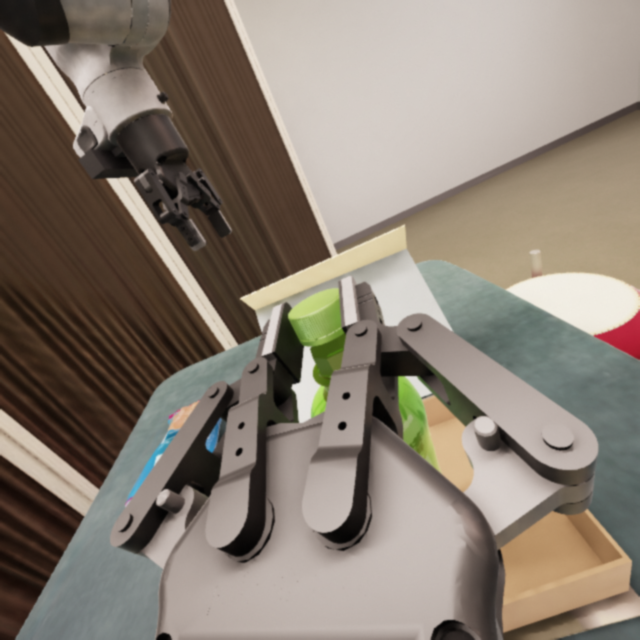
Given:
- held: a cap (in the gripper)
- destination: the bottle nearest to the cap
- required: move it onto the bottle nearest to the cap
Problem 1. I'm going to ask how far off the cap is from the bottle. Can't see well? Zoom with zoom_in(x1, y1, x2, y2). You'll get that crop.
zoom_in(250, 270, 370, 390)
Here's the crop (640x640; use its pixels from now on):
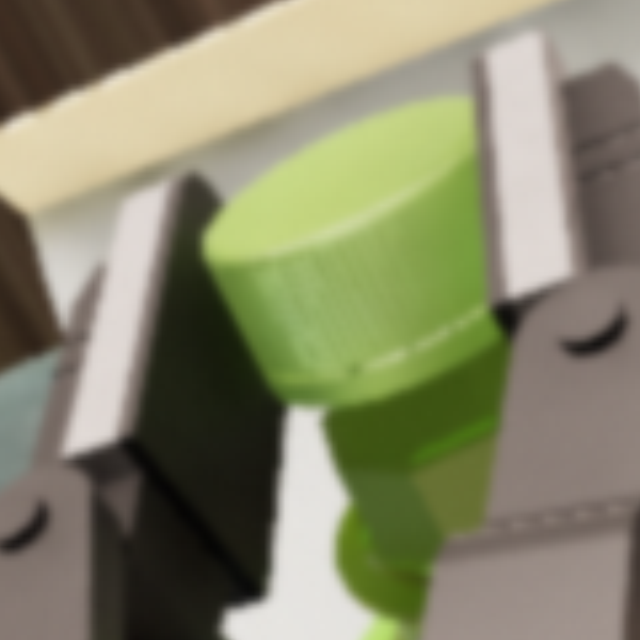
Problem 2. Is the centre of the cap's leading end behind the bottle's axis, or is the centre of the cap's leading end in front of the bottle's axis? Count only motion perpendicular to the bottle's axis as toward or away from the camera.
in front
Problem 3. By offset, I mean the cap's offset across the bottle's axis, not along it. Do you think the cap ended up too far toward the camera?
Yes
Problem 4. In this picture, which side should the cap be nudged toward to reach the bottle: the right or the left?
It should be nudged toward the left.
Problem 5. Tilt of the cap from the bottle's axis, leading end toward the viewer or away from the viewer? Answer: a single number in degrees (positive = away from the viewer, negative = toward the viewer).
-7
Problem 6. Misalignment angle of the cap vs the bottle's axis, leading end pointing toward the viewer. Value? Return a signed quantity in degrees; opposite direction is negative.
7
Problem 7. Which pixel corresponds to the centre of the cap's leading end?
(415, 315)
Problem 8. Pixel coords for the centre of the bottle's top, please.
(431, 393)
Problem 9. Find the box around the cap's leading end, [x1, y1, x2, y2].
[272, 231, 562, 410]
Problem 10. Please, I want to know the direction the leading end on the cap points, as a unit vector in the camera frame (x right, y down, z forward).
[0.43, 0.84, 0.33]
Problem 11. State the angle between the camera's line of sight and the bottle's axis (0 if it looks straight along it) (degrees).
59°
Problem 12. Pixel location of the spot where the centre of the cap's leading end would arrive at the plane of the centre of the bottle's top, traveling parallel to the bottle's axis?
(458, 404)
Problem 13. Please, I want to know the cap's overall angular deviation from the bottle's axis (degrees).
7°
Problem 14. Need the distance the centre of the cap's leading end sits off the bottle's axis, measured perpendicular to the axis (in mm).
4.5 mm
